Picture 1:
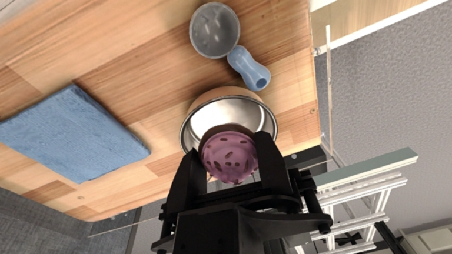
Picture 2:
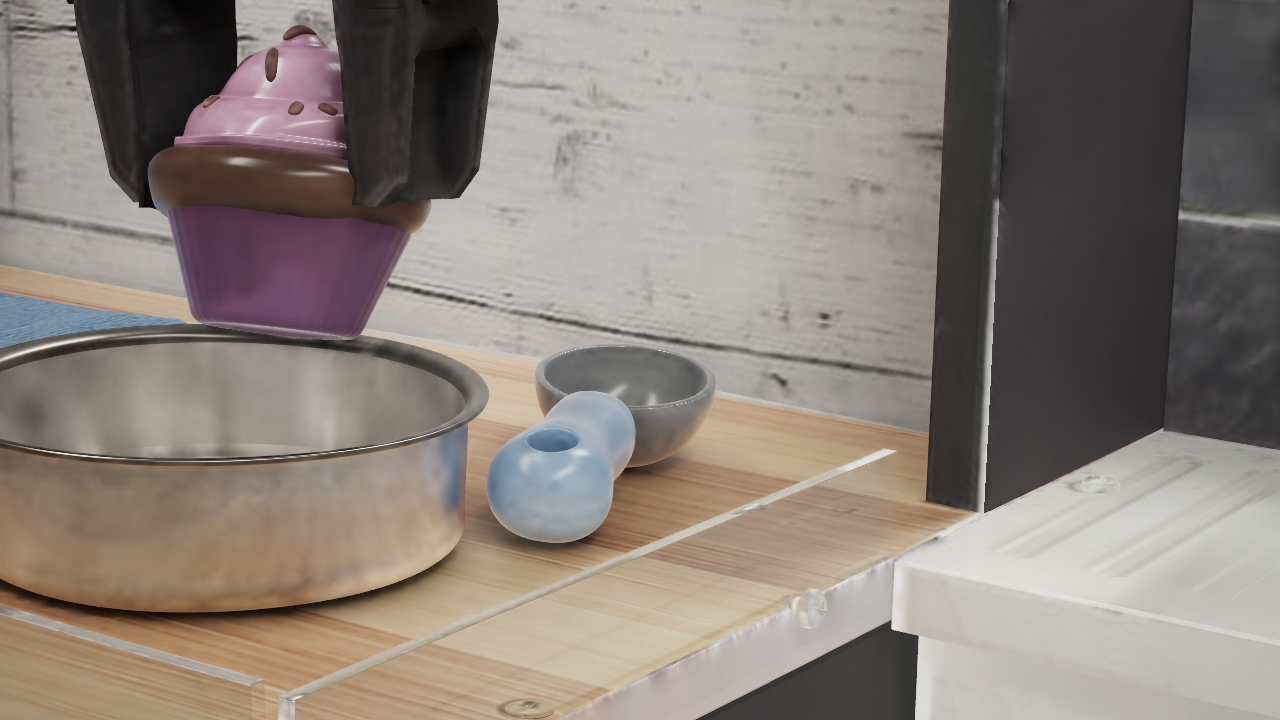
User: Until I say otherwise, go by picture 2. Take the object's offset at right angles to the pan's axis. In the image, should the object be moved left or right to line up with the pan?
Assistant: Left
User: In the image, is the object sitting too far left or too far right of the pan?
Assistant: Right
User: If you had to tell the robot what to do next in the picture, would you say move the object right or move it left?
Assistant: I'd say move it left.
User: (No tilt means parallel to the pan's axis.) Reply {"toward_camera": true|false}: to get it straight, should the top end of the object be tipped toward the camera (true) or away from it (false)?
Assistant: {"toward_camera": true}
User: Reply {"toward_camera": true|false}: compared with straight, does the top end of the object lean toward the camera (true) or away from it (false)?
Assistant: {"toward_camera": false}
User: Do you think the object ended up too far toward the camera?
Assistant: No
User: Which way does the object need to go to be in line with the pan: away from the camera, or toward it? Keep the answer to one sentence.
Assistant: It needs to go toward the camera.
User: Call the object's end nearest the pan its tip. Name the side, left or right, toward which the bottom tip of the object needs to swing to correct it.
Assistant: right
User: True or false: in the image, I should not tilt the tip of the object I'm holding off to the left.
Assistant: True
